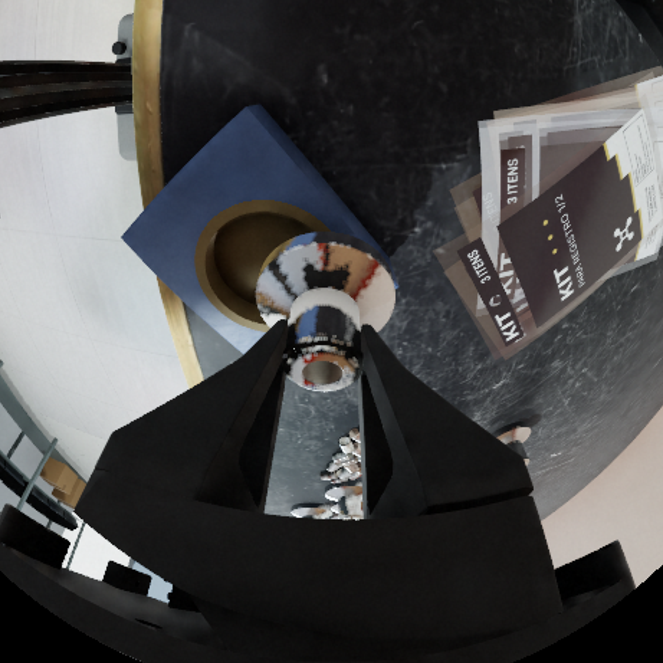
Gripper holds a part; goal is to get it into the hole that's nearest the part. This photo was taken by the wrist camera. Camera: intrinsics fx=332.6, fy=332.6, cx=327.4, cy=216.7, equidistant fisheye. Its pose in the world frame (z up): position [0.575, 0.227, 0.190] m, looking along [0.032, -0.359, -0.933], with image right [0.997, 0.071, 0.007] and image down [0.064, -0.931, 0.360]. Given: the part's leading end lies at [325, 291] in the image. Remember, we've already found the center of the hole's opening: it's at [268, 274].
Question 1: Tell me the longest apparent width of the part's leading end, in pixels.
135
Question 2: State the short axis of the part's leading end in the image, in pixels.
105
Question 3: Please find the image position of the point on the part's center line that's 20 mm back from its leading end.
[324, 324]
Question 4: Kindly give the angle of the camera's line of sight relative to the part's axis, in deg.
38.7
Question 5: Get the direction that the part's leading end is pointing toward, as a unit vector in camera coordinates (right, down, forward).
[0.02, -0.44, 0.90]
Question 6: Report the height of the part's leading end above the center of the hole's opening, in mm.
18
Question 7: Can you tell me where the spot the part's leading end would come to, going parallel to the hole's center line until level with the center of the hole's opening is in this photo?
[325, 269]
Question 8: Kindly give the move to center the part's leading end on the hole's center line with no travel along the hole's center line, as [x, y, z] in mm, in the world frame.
[-26.9, -4.5, 0.0]
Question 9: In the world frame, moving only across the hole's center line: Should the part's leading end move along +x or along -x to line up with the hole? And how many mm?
27 mm -x
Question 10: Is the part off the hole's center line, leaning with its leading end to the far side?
no
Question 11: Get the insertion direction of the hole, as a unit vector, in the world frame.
[0.00, 0.00, -1.00]
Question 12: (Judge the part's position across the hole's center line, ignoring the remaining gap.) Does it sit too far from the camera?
No.
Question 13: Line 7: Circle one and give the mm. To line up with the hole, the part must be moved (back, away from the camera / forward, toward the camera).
Back, away from the camera, 7 mm
